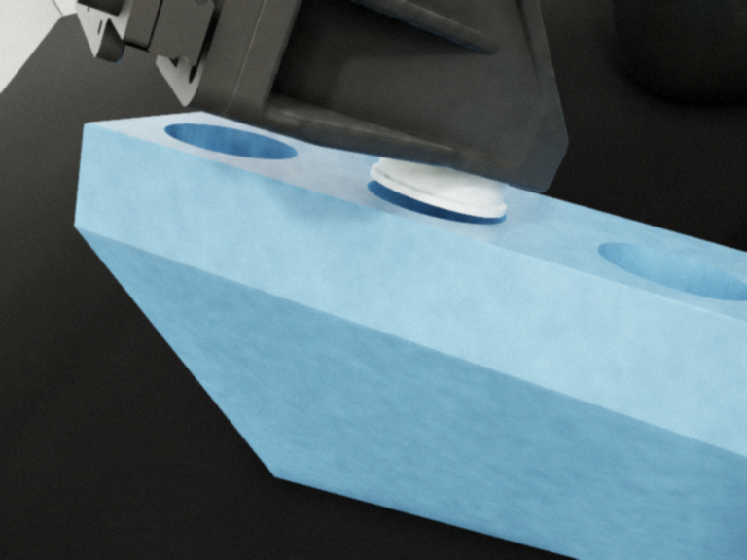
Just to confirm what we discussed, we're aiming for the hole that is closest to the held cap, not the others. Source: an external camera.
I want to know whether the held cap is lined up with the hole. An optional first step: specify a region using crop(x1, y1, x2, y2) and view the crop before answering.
crop(290, 20, 610, 340)
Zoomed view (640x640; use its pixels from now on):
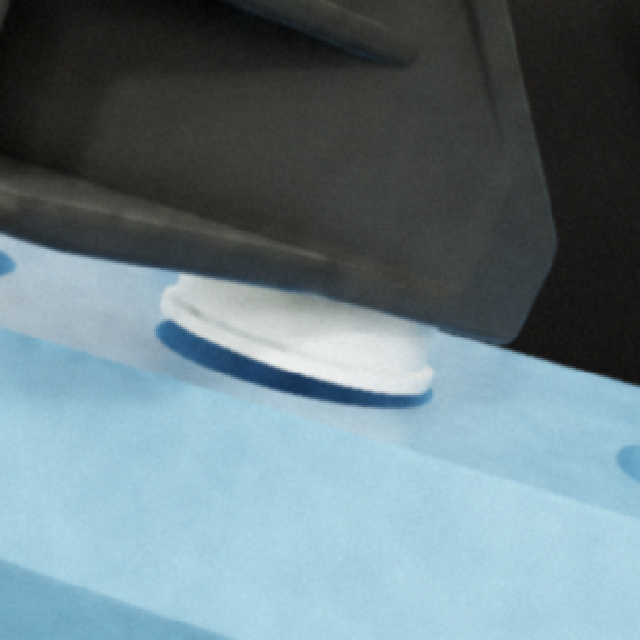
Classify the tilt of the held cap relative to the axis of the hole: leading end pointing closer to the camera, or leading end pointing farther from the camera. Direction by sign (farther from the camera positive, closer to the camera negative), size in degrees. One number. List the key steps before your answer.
If it were straight, the held cap would be seen about 78° from end-on
It's seen about 80° from end-on
Its back end leans 80 - 78 = 2° farther from the camera, so its leading end points closer to the camera
So: -2
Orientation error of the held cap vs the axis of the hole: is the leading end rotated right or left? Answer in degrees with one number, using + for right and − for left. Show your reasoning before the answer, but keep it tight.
Leading end at (294, 344)
10 mm back along its center line: (321, 260)
If it were straight, that would be at (315, 259)
The difference has a component of 5.9 px right
At about 8.92 px/mm, that's 5.9 / 8.92 = 0.7 mm
Its back end leans asin(0.7 / 10) = 4° that way, so its leading end points left
So: -4
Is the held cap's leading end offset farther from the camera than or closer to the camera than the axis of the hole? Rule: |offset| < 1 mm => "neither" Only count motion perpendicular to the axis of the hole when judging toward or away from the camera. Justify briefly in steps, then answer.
Leading end at (294, 344), hole at (293, 360)
Gap along the axis ≈ 3.7 mm
Pushed straight in, it lands at (286, 375)
Its miss has a component of 16.3 px closer to the camera
Scale that way ≈ 1.87 px/mm
Offset = 16.3 / 1.87 = 8.7 mm
So: closer
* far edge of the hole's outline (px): (300, 332)
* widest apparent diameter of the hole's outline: 287 px
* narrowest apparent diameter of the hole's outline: 62 px
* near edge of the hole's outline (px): (285, 392)
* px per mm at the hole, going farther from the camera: 1.8
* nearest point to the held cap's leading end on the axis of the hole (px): (301, 330)
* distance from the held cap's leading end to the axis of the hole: 8.7 mm
